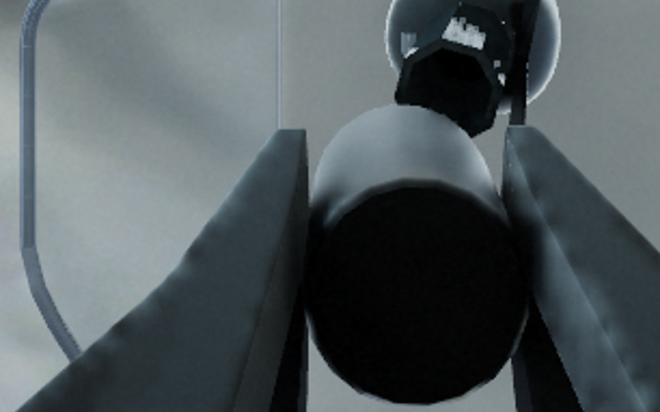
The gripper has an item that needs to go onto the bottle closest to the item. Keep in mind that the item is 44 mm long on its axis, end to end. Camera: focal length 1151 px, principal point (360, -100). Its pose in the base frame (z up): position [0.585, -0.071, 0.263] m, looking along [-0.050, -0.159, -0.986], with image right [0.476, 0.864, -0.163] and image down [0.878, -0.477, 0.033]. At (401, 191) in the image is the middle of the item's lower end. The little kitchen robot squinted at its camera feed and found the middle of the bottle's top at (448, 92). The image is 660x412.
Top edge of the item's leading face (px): (401, 102)
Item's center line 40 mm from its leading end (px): (414, 281)
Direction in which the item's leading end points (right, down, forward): [0.01, 0.06, 1.00]

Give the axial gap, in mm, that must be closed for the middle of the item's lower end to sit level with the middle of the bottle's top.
Can't tell exactly from nearly end-on: about 19 to 37 mm. A look from the side would settle it.
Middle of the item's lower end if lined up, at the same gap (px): (424, 146)
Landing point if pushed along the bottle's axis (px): (429, 128)

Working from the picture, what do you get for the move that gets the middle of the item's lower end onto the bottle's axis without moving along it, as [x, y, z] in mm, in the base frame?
[-3.5, 5.0, 0.0]

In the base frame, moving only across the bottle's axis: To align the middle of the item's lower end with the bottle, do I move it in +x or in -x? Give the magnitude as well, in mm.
-x, 3 mm

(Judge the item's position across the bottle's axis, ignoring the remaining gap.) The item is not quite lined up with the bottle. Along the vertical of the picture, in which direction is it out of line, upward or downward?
Downward

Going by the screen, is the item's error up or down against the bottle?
The error is down on the screen.

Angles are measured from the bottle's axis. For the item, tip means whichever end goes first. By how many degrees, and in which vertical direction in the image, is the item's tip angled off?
5° down

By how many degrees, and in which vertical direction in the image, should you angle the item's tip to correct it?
5° up

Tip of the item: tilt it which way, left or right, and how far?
9° to the right

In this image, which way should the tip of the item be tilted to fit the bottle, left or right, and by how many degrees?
Right, 9 degrees
